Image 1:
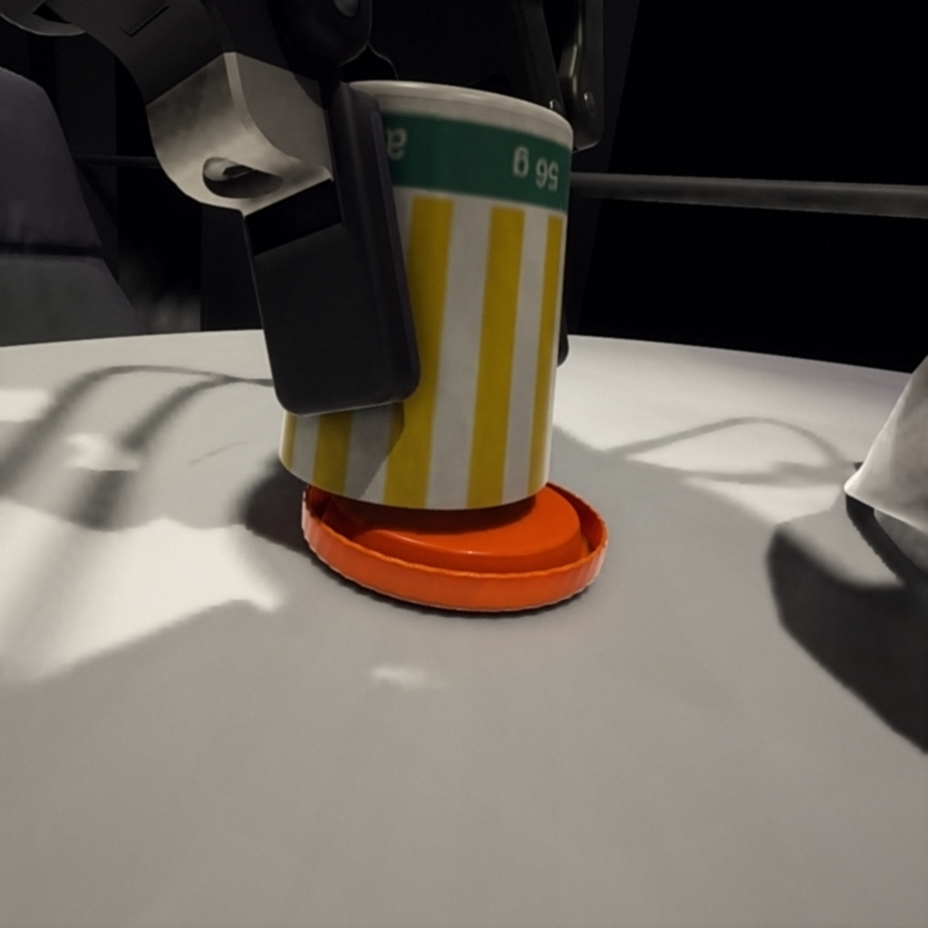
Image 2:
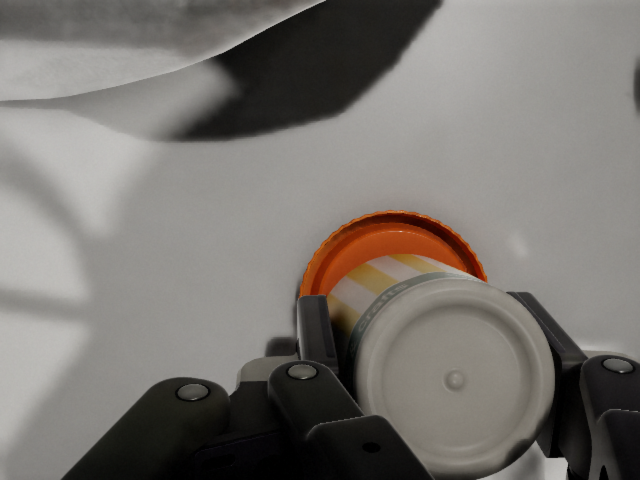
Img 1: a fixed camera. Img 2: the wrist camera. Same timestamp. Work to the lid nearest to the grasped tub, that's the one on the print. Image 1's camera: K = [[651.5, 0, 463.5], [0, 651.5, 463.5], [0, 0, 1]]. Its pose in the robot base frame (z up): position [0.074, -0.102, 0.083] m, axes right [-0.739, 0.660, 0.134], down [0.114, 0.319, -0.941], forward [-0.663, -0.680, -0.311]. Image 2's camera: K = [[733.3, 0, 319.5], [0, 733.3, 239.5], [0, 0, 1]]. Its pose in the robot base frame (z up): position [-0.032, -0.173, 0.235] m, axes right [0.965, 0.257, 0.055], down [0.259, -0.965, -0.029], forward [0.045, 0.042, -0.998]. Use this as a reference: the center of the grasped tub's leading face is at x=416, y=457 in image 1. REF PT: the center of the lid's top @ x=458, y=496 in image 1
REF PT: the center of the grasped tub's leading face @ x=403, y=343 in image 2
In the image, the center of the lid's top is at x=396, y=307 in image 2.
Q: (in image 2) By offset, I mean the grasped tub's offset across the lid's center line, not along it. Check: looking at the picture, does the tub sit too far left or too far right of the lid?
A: Too far right
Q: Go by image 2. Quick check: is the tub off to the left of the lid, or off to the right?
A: It's off to the right.
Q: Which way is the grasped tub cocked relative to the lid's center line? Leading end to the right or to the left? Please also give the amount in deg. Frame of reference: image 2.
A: left, 1°
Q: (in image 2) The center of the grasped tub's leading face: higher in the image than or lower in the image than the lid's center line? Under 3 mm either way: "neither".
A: lower
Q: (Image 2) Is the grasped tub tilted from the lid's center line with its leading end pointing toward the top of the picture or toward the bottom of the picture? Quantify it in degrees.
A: up, 1°
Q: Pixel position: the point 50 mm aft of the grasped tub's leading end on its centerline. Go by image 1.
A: x=445, y=143
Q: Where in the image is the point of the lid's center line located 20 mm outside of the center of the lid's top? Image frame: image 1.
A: x=474, y=382
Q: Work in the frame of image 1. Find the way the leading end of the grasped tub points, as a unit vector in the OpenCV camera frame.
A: [-0.11, 0.94, 0.32]
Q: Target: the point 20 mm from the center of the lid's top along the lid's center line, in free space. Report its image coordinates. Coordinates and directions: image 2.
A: x=409, y=312
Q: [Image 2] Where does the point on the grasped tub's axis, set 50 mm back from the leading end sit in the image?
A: x=452, y=377
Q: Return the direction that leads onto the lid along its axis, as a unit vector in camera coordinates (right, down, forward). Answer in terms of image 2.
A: [-0.05, 0.03, 1.00]
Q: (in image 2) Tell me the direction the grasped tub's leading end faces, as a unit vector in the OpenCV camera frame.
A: [-0.07, 0.01, 1.00]
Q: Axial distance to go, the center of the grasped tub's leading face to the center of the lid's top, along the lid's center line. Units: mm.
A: 4.7 mm
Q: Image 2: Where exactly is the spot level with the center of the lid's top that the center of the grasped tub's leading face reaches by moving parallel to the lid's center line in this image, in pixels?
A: x=400, y=341
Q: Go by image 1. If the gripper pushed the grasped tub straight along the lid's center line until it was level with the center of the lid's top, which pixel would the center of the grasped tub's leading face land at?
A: x=413, y=482
